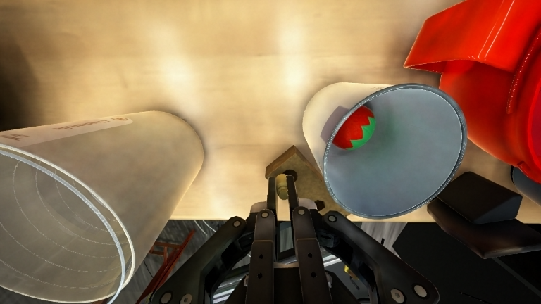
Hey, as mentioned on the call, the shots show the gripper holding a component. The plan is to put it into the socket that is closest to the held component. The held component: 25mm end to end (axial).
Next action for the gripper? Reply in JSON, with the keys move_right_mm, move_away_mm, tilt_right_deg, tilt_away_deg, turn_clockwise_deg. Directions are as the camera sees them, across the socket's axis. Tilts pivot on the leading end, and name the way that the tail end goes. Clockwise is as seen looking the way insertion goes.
{"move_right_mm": 7.2, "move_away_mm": 1.8, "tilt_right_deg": 0, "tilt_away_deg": 2, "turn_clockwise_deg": 0}
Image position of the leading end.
(282, 180)
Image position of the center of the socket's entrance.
(289, 176)
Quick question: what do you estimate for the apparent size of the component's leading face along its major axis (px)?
14 px
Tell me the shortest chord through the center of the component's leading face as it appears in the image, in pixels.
13 px
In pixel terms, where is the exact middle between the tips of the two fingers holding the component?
(281, 184)
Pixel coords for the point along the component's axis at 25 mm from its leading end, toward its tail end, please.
(283, 195)
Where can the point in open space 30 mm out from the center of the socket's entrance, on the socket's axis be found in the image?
(292, 194)
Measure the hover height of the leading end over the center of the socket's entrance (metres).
0.008 m
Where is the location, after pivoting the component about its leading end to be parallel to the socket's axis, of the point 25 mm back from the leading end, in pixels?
(283, 196)
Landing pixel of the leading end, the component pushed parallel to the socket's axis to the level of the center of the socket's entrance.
(282, 175)
